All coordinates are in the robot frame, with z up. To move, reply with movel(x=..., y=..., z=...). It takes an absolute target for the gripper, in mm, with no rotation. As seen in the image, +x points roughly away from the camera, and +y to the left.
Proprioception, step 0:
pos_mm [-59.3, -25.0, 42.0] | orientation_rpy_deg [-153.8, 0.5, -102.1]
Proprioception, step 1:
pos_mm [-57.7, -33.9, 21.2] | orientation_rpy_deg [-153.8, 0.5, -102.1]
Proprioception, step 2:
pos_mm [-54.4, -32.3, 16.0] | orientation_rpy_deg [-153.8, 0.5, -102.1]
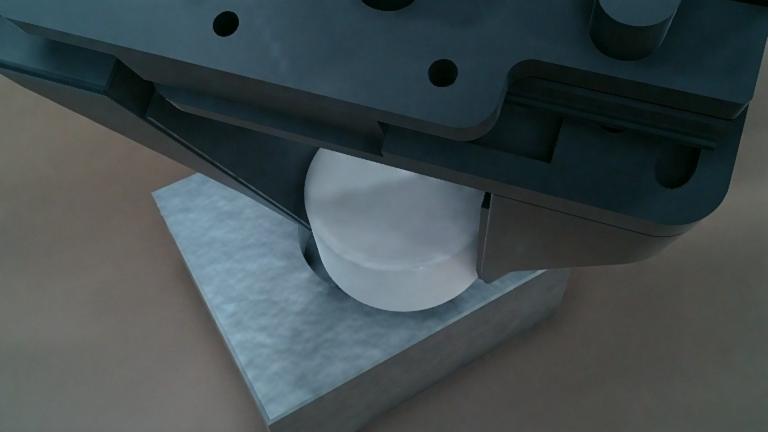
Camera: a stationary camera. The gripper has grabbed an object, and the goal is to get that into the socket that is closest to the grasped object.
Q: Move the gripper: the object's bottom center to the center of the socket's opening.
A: movel(x=-47.2, y=-26.2, z=7.4)
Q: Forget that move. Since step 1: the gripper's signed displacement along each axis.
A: [3.3, 1.6, -5.2]
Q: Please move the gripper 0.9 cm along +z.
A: movel(x=-54.4, y=-32.3, z=25.0)
